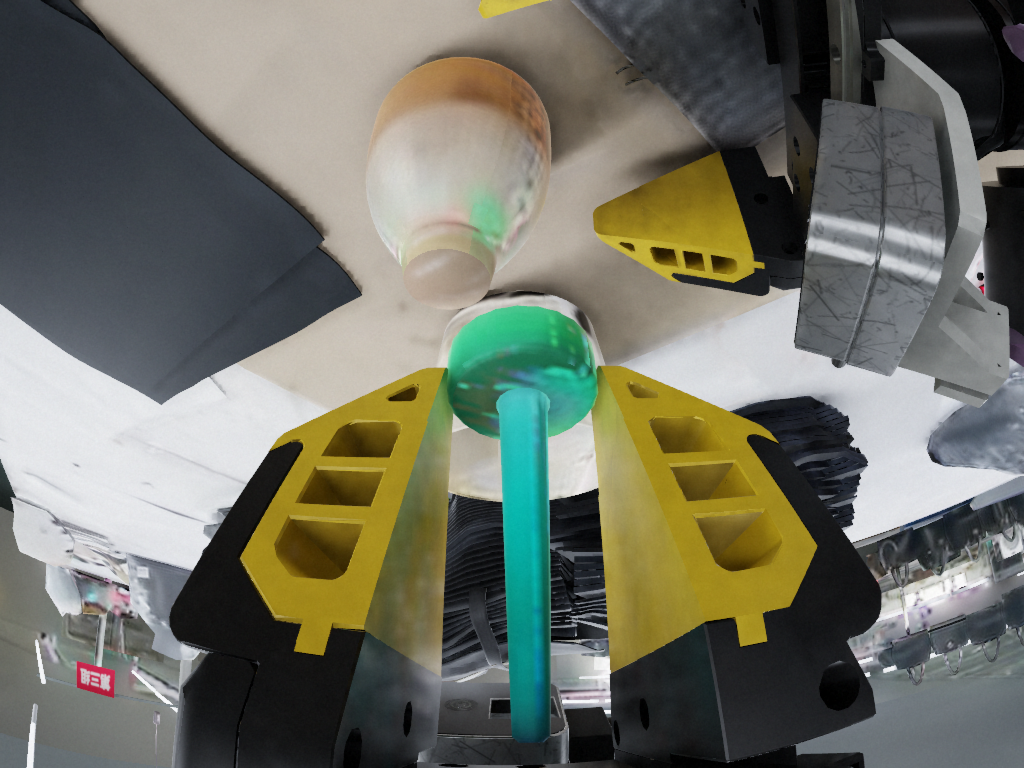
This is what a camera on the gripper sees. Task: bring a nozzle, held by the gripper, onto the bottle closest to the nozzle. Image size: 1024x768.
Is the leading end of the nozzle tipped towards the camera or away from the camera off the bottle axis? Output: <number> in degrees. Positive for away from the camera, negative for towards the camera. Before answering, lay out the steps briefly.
If it were straight, the nozzle would be seen about 55° from end-on
It's seen about 46° from end-on
Its tail end leans 55 - 46 = 9° towards the camera, so its leading end points away from the camera
So: 9

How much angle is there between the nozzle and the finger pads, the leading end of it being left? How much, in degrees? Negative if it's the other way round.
1

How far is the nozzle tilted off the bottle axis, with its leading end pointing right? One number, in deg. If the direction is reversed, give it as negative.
0

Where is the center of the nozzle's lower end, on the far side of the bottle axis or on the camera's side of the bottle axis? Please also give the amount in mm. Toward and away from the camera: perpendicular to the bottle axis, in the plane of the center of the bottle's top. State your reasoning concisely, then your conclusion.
Leading end at [520, 358], bottle at [446, 281]
Gap along the axis ≈ 31.4 mm
Pushed straight on, it lands at [517, 260]
Its miss has a component of 23.1 px towards the camera
Scale that way ≈ 2.64 px/mm
Offset = 23.1 / 2.64 = 8.8 mm
So: camera's side, 8.8 mm

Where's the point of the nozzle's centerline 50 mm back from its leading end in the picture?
[531, 582]

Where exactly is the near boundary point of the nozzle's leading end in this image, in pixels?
[527, 302]

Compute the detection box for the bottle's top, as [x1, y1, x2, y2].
[402, 248, 491, 310]

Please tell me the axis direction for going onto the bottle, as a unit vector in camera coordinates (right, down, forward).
[-0.02, -0.85, 0.53]

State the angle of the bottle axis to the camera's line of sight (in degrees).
46°

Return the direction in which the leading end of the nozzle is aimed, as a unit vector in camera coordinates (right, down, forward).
[-0.02, -0.76, 0.65]

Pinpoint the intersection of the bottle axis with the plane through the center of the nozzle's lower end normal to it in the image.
[438, 378]
